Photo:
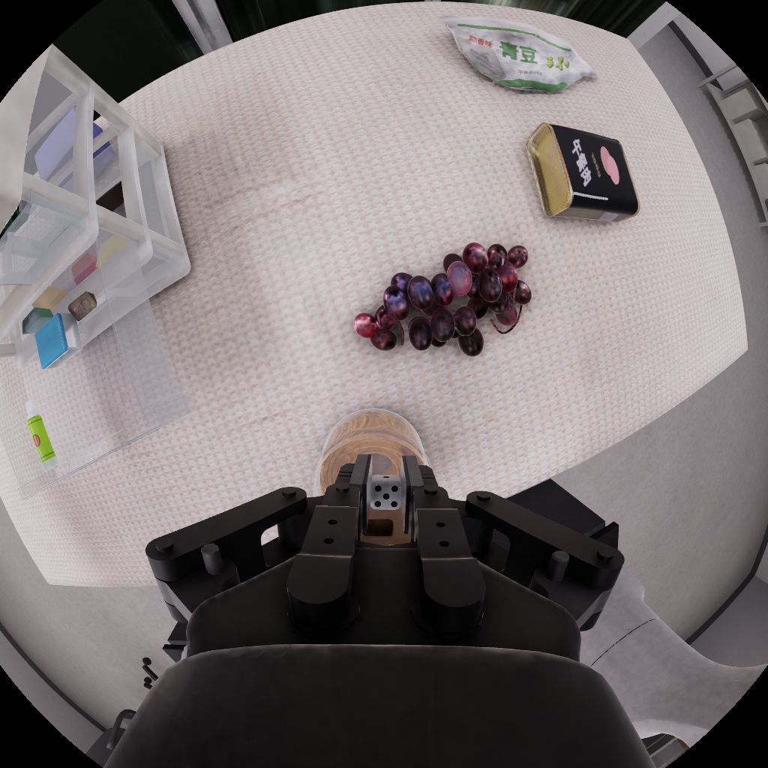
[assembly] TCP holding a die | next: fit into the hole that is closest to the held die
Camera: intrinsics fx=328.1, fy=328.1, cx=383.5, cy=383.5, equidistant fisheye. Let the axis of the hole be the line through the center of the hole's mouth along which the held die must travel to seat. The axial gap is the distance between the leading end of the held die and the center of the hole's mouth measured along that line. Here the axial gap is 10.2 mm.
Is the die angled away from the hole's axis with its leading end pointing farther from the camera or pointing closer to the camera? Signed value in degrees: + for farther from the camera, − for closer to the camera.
-10

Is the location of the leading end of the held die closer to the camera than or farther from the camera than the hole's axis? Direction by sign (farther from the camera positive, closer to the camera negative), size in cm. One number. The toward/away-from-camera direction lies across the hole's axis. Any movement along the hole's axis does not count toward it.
0.4

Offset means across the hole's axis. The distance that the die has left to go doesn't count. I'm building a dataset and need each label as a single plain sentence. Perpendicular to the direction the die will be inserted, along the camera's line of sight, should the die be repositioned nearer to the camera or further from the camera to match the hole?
It should be repositioned nearer to the camera.

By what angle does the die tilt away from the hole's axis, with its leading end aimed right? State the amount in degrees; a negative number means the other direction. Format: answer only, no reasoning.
0

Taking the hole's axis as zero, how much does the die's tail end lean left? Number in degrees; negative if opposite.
0

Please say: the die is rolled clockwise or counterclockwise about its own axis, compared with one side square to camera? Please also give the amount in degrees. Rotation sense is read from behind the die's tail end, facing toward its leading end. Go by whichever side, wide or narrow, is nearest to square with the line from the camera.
2 degrees counterclockwise
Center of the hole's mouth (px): (378, 527)
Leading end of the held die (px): (385, 506)
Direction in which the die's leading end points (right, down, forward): [-0.02, 1.00, -0.03]
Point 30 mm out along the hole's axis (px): (378, 473)
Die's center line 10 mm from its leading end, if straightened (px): (385, 488)
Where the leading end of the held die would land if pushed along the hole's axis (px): (384, 522)
